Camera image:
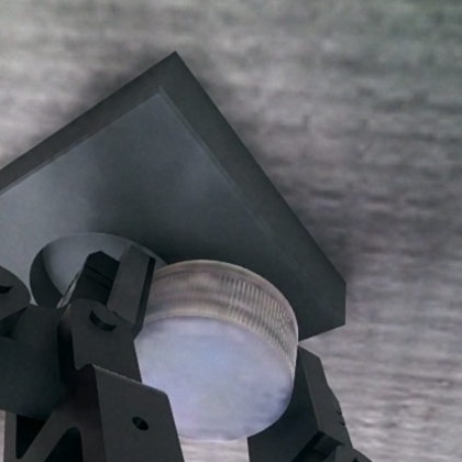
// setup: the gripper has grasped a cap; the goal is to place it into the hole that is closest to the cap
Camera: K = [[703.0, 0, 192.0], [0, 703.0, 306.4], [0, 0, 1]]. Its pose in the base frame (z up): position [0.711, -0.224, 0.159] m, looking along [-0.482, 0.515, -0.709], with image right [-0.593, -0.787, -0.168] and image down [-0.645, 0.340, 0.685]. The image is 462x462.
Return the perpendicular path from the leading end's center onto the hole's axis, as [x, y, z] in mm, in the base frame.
[12.6, 25.7, 0.0]
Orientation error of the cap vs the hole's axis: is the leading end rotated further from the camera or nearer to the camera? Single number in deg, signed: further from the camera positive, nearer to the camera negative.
3.5
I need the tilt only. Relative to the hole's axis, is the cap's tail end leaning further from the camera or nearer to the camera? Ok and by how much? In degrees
3.5° nearer
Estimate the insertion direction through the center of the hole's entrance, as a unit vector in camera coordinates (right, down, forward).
[0.17, -0.68, 0.71]
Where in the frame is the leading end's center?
[210, 329]
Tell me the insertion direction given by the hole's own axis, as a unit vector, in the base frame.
[0.00, 0.00, -1.00]
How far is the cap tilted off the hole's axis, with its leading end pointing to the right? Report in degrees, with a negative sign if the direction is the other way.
0.1
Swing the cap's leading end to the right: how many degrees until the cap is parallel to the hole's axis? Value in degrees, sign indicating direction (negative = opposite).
-0.1
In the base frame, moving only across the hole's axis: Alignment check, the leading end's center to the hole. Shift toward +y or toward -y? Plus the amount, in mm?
25.7 mm +y
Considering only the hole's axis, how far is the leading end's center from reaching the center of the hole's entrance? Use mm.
12.0 mm
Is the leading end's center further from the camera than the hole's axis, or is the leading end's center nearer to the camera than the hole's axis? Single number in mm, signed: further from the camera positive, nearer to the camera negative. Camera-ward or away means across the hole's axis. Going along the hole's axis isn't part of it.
-11.9
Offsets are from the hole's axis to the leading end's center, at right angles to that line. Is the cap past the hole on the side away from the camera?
No
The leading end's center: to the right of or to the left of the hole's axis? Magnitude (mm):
26.0 mm right
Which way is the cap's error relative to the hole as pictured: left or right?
Right
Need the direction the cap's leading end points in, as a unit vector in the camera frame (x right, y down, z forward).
[0.15, -0.64, 0.75]
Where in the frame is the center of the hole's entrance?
[107, 296]
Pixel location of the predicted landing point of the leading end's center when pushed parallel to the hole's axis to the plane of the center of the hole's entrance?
[218, 294]
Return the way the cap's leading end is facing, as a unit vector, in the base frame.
[-0.04, 0.05, -1.00]
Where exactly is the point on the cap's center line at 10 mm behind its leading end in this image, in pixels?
[204, 359]
